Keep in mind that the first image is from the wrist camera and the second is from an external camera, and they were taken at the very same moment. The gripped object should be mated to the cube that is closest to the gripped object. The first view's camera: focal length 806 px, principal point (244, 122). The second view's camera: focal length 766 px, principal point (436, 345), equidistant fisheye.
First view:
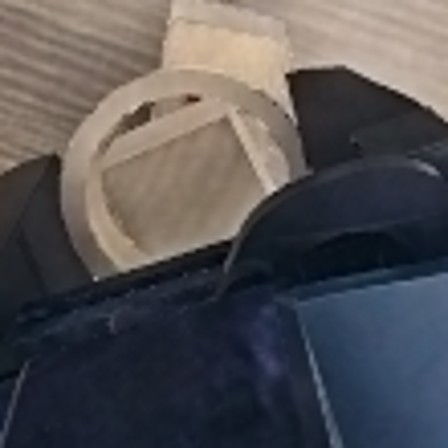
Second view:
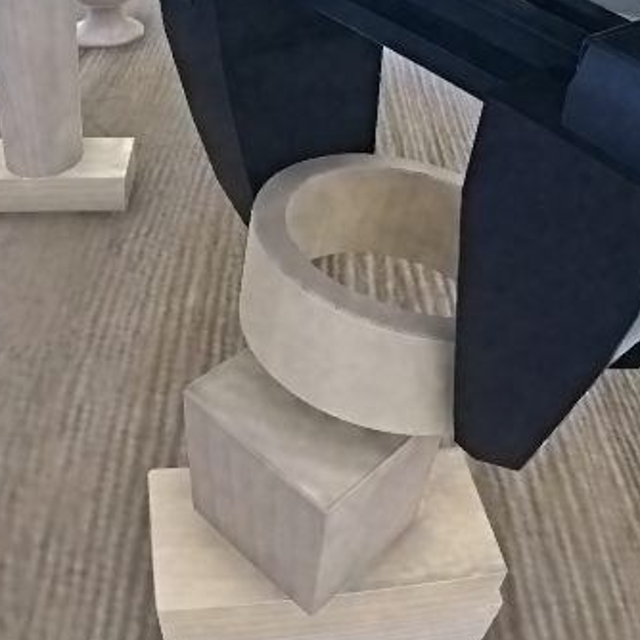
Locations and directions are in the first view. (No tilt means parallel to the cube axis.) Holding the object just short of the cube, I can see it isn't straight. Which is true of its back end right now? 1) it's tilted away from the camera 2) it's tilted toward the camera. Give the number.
2
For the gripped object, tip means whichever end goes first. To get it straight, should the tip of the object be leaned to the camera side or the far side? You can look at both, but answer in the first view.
Lean it 5° to the camera side.
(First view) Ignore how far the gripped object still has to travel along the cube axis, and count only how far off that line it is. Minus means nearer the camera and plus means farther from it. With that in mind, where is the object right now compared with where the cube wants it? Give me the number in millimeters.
-8.8 mm
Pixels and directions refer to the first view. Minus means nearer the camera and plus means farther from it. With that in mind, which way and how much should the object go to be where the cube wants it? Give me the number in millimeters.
+8.8 mm
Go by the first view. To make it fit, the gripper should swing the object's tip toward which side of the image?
Left
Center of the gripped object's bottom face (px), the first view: (193, 179)
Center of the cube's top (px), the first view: (193, 206)
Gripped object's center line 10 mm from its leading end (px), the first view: (190, 189)
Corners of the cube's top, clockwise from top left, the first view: (92, 173), (230, 109), (291, 238), (157, 298)
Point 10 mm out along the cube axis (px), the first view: (191, 222)
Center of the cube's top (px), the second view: (320, 394)
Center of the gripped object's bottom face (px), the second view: (389, 323)
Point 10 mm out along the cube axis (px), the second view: (326, 344)
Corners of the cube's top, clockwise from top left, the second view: (177, 384), (317, 300), (460, 402), (325, 514)
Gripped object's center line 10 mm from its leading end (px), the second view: (406, 263)
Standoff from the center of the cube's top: 0.0122 m
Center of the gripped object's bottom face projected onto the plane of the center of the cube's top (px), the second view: (377, 383)
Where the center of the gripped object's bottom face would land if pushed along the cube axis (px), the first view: (195, 162)
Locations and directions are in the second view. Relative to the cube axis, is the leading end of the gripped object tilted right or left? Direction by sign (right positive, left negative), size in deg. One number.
-4
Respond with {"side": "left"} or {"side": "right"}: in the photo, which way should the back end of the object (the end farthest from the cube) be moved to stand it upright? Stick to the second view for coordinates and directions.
{"side": "left"}
